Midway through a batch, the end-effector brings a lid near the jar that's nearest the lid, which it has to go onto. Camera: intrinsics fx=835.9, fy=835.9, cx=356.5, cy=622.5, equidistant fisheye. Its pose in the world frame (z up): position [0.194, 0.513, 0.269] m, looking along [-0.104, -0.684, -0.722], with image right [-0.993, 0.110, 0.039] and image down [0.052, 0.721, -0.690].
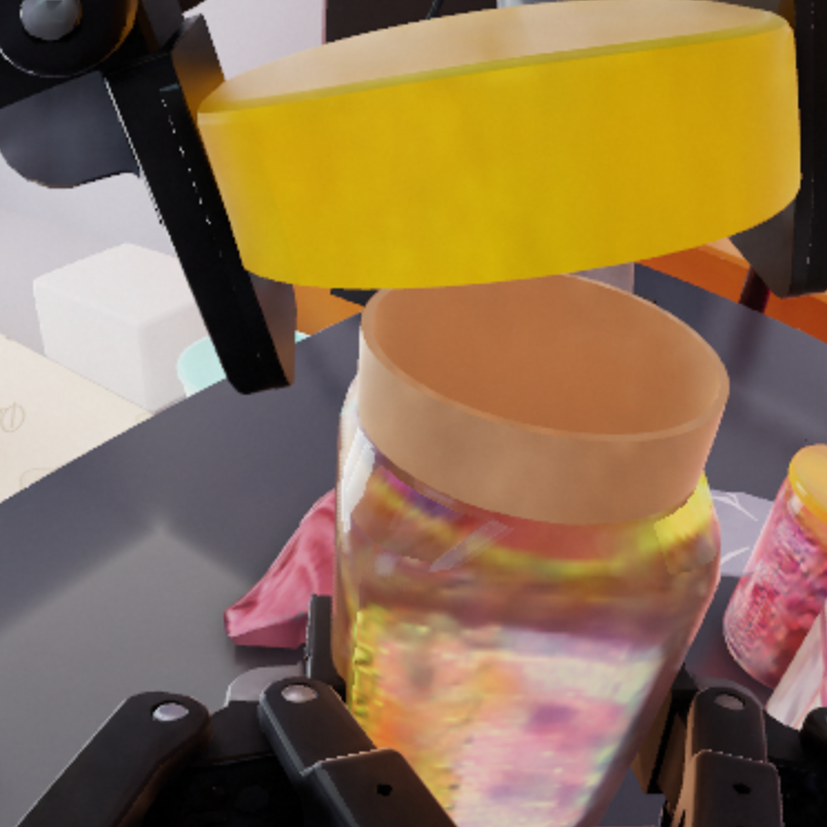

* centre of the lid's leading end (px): (509, 175)
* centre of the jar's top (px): (549, 334)
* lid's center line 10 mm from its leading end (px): (492, 84)
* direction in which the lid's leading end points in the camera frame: [0.24, 0.70, 0.68]
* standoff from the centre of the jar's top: 28.9 mm
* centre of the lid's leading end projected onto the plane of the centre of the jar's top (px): (477, 407)
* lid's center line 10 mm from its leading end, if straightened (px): (520, 84)

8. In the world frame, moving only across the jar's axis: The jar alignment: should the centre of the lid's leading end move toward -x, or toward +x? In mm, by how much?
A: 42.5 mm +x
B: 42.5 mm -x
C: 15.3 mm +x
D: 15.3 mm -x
D

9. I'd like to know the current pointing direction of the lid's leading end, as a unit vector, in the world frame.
[-0.27, 0.06, -0.96]

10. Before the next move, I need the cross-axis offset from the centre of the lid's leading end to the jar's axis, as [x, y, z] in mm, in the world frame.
[-15.3, -20.2, 0.0]

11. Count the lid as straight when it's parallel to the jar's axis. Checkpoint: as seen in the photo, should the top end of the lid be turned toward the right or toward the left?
right

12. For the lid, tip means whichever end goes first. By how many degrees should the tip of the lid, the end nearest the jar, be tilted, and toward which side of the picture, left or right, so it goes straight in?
15.9° to the left

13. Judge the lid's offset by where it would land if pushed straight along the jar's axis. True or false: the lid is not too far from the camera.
True

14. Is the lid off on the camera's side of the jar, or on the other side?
the camera's side

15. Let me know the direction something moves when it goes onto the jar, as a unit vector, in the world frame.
[0.00, 0.00, -1.00]

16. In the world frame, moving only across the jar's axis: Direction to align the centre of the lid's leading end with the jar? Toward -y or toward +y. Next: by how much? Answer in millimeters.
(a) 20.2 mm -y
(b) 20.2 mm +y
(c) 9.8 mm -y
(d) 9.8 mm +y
a
